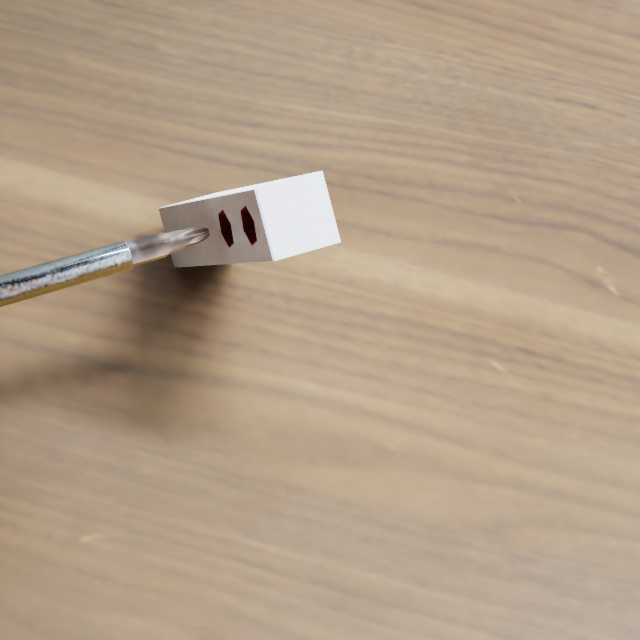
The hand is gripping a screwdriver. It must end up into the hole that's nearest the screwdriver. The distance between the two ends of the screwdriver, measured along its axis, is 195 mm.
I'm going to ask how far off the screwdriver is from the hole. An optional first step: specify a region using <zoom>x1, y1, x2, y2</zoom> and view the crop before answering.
<zoom>110, 160, 270, 320</zoom>
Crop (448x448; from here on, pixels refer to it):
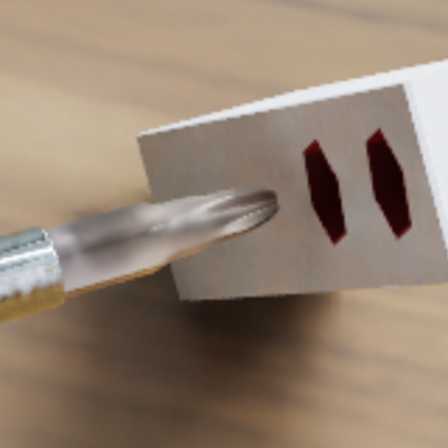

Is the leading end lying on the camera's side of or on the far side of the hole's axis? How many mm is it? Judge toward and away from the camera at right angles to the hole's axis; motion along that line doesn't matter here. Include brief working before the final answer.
Leading end at (274, 200), hole at (324, 192)
Gap along the axis ≈ 3.7 mm
Pushed straight in, it lands at (308, 191)
Its miss has a component of 15.1 px away from the camera
Scale that way ≈ 2.79 px/mm
Offset = 15.1 / 2.79 = 5.4 mm
=> Far side, 5.4 mm

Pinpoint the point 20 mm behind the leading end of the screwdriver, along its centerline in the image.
(90, 253)

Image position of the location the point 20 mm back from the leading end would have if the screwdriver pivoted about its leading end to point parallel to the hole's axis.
(89, 251)
